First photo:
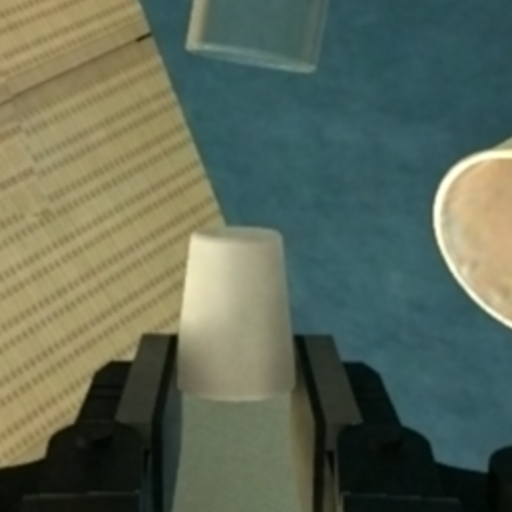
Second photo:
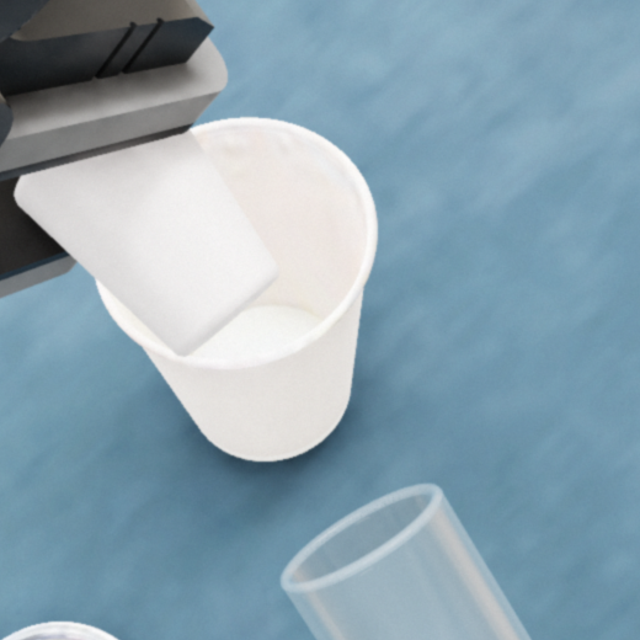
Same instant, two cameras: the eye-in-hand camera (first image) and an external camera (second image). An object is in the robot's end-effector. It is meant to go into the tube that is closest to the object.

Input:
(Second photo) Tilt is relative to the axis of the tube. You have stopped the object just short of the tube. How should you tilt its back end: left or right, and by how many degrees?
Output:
Right, 8°

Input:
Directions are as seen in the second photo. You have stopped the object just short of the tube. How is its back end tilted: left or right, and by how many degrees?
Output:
Left, 8°

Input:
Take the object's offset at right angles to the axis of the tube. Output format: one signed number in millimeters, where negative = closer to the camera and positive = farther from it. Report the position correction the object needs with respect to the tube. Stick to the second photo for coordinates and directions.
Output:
-5.6

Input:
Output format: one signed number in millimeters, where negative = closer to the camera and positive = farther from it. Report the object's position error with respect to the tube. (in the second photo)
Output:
5.6

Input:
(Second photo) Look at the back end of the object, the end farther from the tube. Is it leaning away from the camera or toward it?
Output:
Away

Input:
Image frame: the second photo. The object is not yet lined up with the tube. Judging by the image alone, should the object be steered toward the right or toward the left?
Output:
Toward the left

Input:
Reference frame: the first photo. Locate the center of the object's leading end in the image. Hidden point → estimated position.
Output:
[236, 231]

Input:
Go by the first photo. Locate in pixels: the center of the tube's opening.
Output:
[250, 61]

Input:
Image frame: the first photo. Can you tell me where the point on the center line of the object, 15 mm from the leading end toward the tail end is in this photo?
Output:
[235, 319]

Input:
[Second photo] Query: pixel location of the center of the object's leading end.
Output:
[231, 316]

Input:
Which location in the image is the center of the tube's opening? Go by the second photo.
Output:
[357, 533]

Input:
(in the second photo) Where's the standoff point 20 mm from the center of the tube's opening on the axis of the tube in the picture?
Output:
[264, 384]

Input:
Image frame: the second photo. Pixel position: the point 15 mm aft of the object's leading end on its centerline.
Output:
[146, 214]

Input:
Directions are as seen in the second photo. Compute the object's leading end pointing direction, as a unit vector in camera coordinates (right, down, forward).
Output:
[0.65, 0.76, 0.07]

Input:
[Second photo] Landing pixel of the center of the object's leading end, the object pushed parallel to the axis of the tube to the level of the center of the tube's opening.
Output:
[357, 519]

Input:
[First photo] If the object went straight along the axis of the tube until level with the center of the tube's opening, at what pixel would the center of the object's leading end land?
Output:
[266, 65]

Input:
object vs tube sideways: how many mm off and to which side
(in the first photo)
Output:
2.6 mm, right

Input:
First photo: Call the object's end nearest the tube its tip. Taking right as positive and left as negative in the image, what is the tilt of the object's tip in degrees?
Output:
-10°

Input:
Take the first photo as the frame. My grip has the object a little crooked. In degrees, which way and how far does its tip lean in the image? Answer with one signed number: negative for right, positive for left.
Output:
10°
